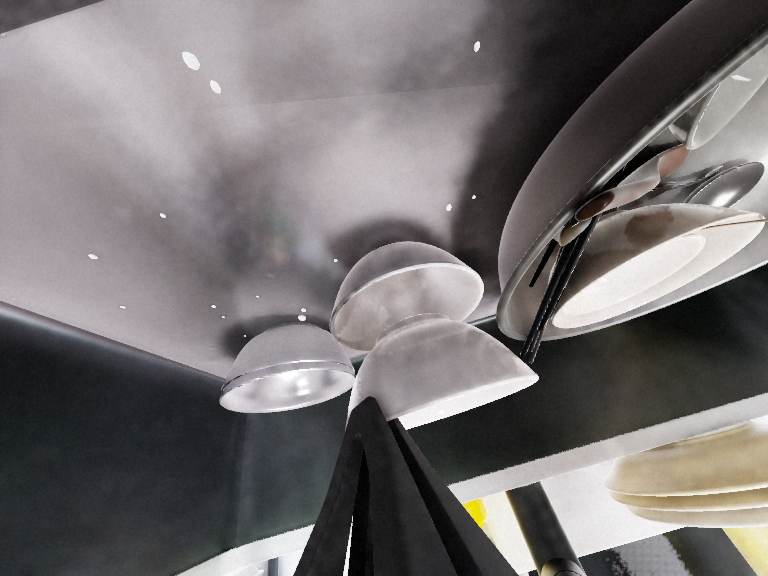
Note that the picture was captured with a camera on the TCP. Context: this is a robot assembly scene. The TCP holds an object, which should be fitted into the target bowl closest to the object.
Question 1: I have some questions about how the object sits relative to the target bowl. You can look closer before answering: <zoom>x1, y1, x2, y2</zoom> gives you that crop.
<zoom>220, 140, 520, 440</zoom>
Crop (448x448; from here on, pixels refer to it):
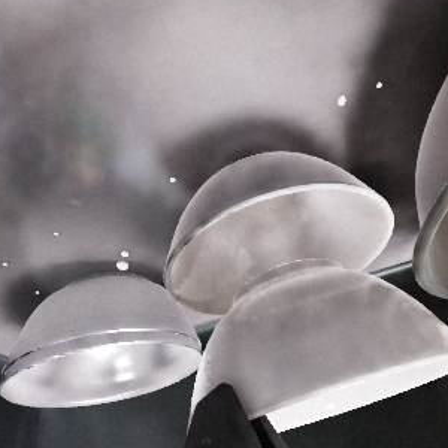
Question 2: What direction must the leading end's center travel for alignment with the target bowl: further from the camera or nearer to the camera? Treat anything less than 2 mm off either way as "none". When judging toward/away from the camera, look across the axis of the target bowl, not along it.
none
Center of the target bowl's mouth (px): (281, 265)
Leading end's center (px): (287, 286)
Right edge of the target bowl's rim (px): (389, 230)
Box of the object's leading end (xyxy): [232, 256, 341, 311]
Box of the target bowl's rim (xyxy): [170, 191, 389, 313]
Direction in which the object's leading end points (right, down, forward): [-0.26, -0.80, 0.54]
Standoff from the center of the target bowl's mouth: 1.18 cm
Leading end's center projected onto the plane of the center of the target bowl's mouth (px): (280, 265)
